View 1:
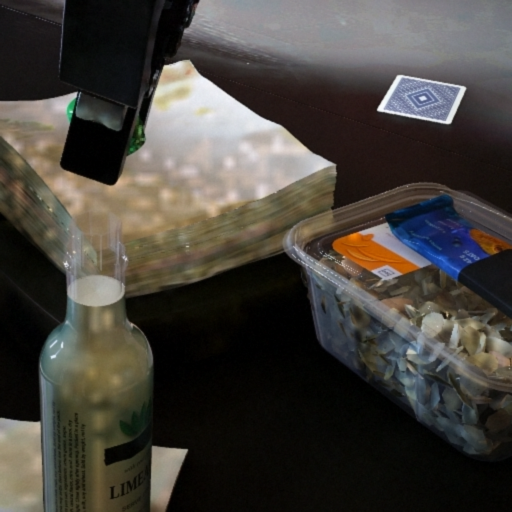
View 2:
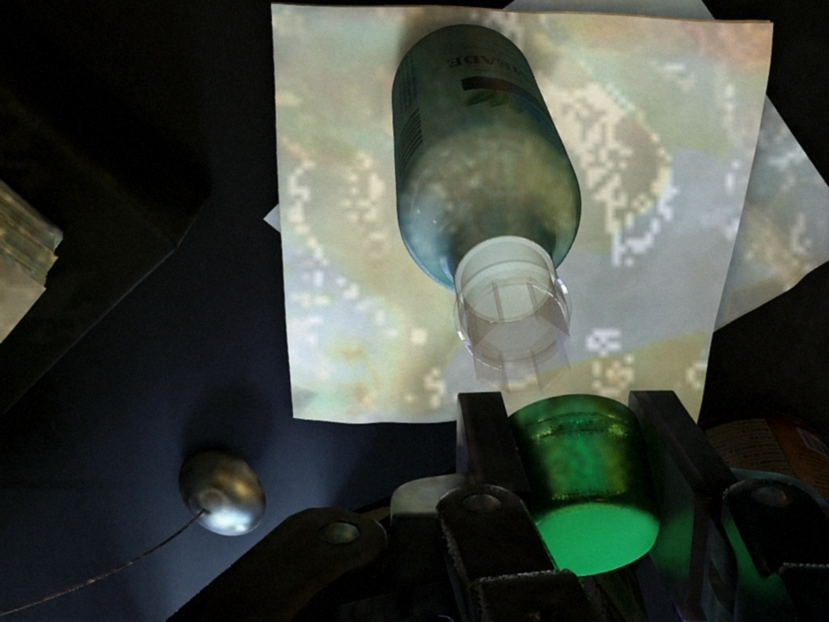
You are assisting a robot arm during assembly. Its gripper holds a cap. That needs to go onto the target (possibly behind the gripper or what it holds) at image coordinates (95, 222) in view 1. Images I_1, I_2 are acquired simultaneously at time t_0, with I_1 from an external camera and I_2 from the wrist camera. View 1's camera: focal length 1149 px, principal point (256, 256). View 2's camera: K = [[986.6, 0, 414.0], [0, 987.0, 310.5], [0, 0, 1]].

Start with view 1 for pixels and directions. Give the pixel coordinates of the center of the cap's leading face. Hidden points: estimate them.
(113, 147)
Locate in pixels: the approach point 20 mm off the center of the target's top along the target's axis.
(95, 176)
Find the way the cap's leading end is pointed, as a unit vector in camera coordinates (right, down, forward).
[0.21, 0.85, 0.49]
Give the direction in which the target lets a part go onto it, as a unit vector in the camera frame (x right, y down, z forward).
[-0.06, 0.85, 0.52]
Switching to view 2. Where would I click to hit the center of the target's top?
(523, 358)
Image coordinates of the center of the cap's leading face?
(565, 437)
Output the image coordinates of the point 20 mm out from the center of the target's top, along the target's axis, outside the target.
(537, 420)
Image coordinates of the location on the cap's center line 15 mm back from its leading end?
(580, 516)
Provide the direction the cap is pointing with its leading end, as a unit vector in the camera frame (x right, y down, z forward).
[-0.06, -0.74, 0.67]
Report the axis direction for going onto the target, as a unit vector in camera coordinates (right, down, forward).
[-0.03, -0.53, 0.85]
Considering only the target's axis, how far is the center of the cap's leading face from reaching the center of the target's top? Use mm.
34 mm
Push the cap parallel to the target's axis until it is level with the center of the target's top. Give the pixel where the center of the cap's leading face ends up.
(536, 327)
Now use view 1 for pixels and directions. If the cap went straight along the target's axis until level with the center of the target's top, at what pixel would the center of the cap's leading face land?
(113, 227)
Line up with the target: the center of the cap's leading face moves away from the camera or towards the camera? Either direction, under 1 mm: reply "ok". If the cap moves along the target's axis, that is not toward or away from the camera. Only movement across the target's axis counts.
away
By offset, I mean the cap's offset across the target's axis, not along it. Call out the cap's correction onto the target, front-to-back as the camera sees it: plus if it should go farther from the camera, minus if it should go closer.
+4 mm
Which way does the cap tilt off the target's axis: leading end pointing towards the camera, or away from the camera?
towards
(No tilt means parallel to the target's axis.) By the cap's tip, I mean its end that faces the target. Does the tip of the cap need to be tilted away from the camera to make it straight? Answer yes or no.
yes
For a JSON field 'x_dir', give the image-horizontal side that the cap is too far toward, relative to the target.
right
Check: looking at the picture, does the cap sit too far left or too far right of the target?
Too far right
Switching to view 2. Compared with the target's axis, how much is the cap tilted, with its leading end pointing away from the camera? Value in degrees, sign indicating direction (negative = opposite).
-16
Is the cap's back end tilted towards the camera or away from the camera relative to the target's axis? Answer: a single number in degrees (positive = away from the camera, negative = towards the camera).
16
